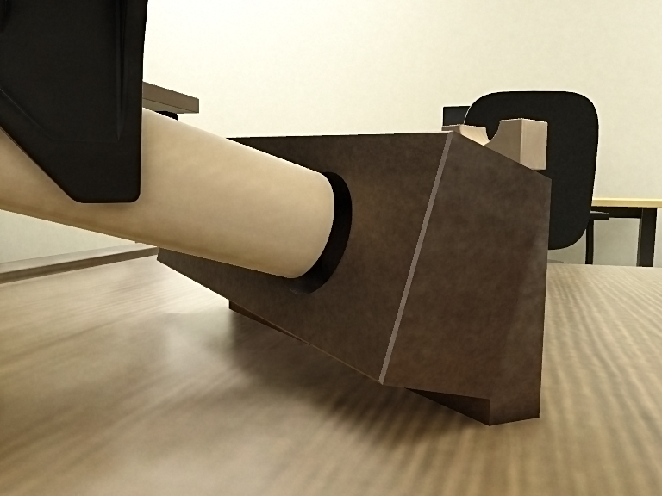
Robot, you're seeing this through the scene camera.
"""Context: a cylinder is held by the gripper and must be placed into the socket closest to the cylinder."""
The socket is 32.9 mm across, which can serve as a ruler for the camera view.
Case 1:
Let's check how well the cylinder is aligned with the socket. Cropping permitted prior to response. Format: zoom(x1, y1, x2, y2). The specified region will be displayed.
zoom(80, 60, 440, 420)
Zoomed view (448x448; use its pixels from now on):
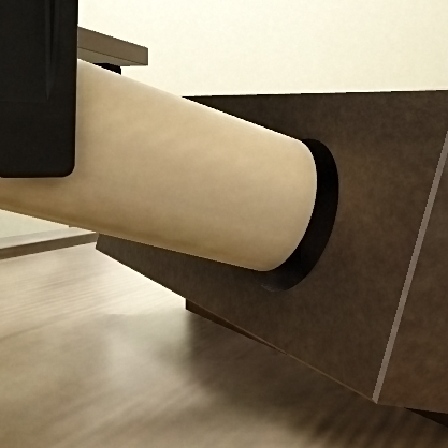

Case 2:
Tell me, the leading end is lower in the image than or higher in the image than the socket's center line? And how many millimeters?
higher, 1.1 mm

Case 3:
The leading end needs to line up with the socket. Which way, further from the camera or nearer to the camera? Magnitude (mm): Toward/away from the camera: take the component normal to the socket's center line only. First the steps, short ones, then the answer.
Leading end at (275, 204), socket at (289, 214)
Gap along the axis ≈ 0.9 mm
Pushed straight in, it lands at (279, 205)
Its miss has a component of 12.3 px further from the camera
Scale that way ≈ 2.46 px/mm
Offset = 12.3 / 2.46 = 5.0 mm
Answer: nearer, 5.0 mm

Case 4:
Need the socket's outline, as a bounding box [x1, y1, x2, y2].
[246, 138, 338, 291]

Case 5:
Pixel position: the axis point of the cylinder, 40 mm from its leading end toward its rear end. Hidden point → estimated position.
(95, 150)

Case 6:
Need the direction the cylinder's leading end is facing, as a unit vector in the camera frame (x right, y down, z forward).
[0.79, 0.23, 0.56]

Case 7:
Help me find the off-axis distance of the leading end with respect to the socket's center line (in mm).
5.1 mm
